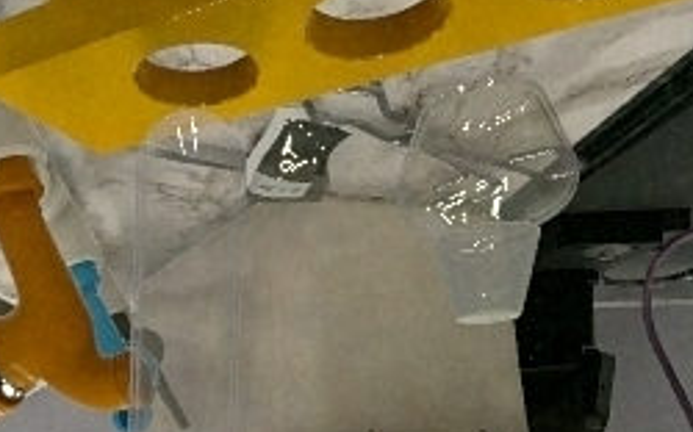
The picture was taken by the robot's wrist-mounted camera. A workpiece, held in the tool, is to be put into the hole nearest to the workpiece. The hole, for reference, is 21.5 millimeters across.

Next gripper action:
Swing the workpiece's back end 4° right and 5° closer to the camera, pivoting on its leading end. Then push it straight in.

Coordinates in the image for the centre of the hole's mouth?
(196, 77)

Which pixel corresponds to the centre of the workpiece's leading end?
(193, 113)

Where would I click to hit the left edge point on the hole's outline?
(133, 80)

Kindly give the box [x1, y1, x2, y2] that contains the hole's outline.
[133, 44, 258, 105]

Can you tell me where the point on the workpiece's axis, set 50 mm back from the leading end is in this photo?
(183, 396)

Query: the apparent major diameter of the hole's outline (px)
125 px

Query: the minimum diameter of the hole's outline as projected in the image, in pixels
61 px

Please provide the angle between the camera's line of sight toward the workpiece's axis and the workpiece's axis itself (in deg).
71°

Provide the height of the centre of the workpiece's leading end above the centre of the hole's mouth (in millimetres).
6 mm

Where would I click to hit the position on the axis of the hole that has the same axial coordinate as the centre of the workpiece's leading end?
(197, 112)

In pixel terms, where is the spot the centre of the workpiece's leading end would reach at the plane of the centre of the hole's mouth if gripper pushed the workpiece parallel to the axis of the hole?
(192, 79)

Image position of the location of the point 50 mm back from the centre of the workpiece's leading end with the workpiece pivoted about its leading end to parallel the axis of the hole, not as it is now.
(202, 395)
